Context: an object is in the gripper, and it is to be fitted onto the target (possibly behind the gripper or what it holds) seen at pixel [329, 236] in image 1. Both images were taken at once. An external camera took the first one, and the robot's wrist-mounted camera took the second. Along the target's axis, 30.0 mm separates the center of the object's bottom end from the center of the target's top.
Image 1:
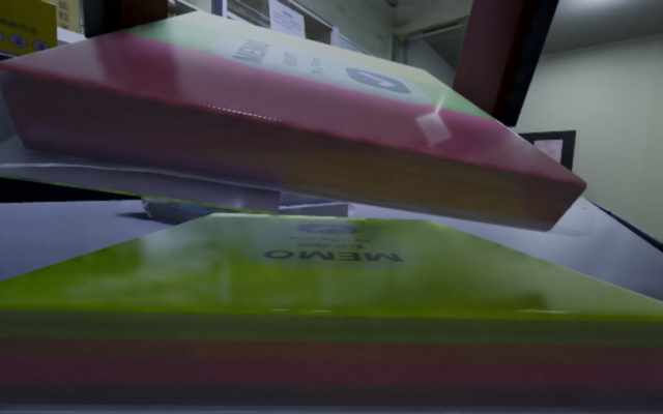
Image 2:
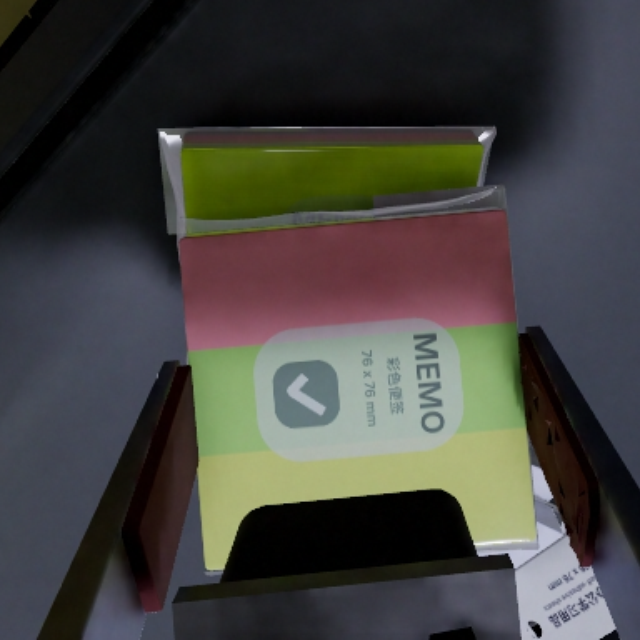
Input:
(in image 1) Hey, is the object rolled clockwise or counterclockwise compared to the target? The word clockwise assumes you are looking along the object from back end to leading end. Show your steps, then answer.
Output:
Across its leading end, its midline runs from (141, 72) to (456, 140)
Matched to the target, that would run from (151, 68) to (463, 147)
So it's rolled about 7° counterclockwise
So: counterclockwise
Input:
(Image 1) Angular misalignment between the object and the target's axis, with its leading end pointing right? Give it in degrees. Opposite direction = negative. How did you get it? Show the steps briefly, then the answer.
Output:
Leading end at (316, 110)
10 mm back along its center line: (325, 68)
If it were straight, that would be at (318, 68)
The difference has a component of 8.0 px right
At about 4.19 px/mm, that's 8.0 / 4.19 = 1.9 mm
Its back end leans asin(1.9 / 10) = 11° that way, so its leading end points left
So: -11
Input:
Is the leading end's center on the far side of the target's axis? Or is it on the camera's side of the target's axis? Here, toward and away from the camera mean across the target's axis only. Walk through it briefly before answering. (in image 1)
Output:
Image 1: leading end at (316, 110), target at (329, 236)
Image 2: leading end at (360, 377), target at (332, 268)
Let g be the gap along the axis, d the offset away from image 1's camera, and s the offset to the right in image 1
s ≈ -4.1 mm
In image 1 it looks 31.4 mm out along the axis: 0.98 g + 0.19 d + 0.01 s = 31.4
In image 2 it looks 27.6 mm out along the axis: 0.64 g + 0.75 d - 0.16 s = 27.6
Solving: g = 30.1 mm, d = 10.2 mm
So: far side
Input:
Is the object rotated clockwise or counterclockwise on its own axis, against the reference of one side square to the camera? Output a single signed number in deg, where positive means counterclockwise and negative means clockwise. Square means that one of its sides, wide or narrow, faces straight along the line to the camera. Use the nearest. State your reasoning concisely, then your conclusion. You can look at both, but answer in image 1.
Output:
Across its leading end, its midline runs from (141, 72) to (456, 140)
Square to the camera, that would run from (151, 68) to (462, 147)
So it's rolled about 7° counterclockwise
So: 7
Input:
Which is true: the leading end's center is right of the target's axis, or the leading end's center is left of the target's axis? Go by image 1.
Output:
left
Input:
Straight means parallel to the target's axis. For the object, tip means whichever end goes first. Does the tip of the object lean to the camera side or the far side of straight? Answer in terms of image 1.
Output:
It leans to the far side, by 30°.
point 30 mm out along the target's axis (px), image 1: (334, 99)
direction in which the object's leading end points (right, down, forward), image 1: [-0.24, 0.79, 0.56]
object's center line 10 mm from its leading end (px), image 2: (359, 391)
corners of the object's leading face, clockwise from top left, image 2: (186, 212), (502, 184), (536, 545), (216, 573)
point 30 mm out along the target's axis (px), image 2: (347, 348)
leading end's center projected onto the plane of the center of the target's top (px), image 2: (344, 296)
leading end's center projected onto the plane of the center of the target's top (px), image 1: (312, 228)
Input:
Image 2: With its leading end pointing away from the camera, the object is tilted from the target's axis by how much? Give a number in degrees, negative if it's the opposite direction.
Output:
32
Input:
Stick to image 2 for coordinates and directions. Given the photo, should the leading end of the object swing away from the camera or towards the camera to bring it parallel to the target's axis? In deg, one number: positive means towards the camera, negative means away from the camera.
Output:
32
